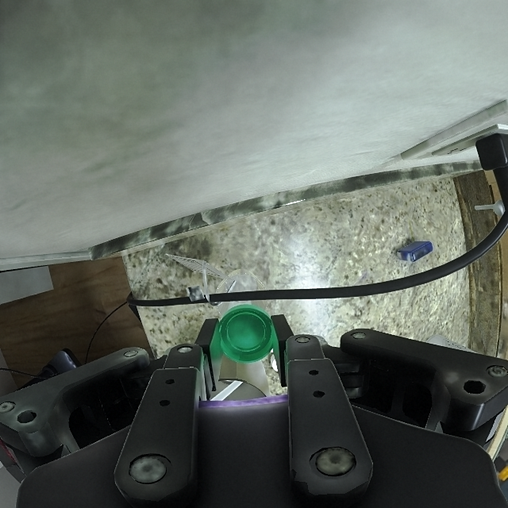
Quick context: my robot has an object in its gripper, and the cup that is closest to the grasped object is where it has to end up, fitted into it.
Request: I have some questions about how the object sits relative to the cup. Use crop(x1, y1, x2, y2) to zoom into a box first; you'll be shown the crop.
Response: crop(170, 190, 360, 380)
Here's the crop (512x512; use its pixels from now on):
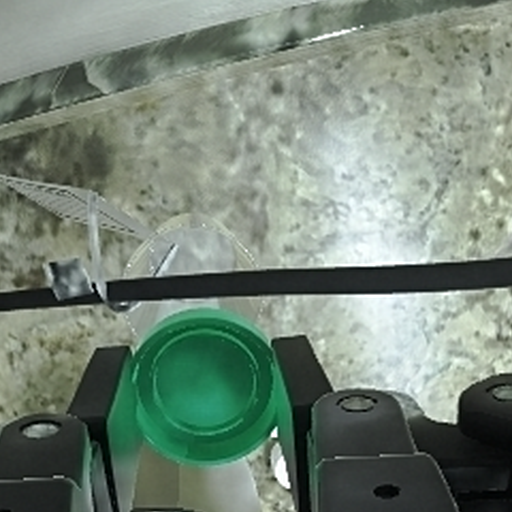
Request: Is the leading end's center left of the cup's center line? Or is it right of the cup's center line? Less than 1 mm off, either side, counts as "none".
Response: Right
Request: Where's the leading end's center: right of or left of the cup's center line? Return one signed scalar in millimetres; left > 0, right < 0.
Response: -2.9
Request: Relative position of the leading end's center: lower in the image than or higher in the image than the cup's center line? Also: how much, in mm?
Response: 9.5 mm higher
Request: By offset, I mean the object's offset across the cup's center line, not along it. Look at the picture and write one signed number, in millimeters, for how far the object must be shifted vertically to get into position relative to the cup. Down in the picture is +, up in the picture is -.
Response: +9.5 mm
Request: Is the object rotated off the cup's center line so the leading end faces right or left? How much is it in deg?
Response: 1° right
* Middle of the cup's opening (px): x=192, y=296
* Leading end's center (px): x=204, y=379
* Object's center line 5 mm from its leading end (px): x=204, y=387
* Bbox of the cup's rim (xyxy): [123, 228, 260, 360]
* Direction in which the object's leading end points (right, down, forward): [-0.03, -0.02, 1.00]
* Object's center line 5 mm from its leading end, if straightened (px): x=205, y=388
